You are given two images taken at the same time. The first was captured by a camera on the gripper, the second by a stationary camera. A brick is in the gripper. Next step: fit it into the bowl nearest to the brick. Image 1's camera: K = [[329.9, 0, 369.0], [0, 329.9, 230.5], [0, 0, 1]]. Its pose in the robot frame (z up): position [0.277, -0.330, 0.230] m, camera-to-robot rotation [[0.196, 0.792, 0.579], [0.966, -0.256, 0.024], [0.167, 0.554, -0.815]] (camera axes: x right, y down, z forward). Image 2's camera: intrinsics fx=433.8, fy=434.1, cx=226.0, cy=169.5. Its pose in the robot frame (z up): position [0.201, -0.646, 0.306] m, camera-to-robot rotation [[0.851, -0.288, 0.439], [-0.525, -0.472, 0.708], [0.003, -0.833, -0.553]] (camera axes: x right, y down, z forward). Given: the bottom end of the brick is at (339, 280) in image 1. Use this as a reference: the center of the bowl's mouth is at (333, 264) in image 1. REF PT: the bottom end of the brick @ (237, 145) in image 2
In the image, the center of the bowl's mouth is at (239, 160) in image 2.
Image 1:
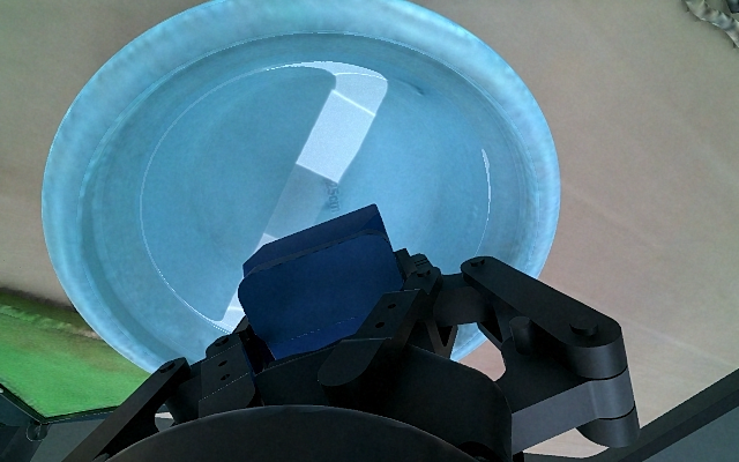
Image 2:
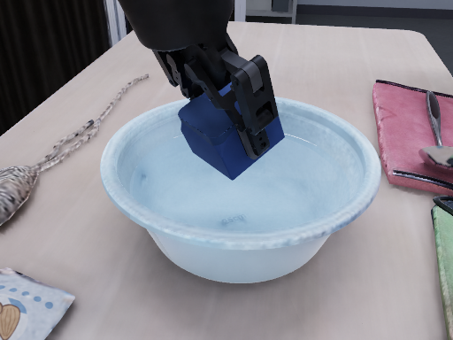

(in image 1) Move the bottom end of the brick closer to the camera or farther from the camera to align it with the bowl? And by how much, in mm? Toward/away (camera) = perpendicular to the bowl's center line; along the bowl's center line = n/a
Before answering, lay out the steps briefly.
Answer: Image 1: leading end at (339, 280), bowl at (333, 264)
Image 2: leading end at (237, 145), bowl at (239, 160)
Let g be the gap along the axis, d the offset away from image 1's camera, and s the offset to the right in image 1
s ≈ 2.1 mm
In image 1 it looks 9.1 mm out along the axis: 0.64 g + 0.77 d - 0.01 s = 9.1
In image 2 it looks -2.4 mm across the axis (right is positive): 0.91 d - 0.42 s = -2.4
Solving: g = 16.3 mm, d = -1.7 mm
So: farther, 1.7 mm
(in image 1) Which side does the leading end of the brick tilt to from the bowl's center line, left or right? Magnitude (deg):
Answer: right, 6 degrees
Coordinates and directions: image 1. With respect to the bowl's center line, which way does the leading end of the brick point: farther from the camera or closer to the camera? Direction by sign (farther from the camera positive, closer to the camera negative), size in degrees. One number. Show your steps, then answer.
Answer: If it were straight, the brick would be seen about 43° from end-on
It's seen about 21° from end-on
Its rear end leans 43 - 21 = 22° closer to the camera, so its leading end points farther from the camera
So: 22
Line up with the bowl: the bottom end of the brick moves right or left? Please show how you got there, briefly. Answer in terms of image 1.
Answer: Leading end at (339, 280), bowl at (333, 264)
Gap along the axis ≈ 16.3 mm
Pushed straight in, it lands at (336, 261)
Its miss has a component of 3.7 px right
Scale that way ≈ 1.74 px/mm
Offset = 3.7 / 1.74 = 2.1 mm
So: left
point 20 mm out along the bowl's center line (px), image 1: (336, 288)
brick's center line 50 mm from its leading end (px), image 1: (332, 327)
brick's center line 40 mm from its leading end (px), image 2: (224, 114)
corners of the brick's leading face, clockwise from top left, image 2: (192, 152), (241, 112), (285, 137), (232, 182)
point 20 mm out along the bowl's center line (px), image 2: (240, 142)
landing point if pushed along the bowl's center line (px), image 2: (237, 159)
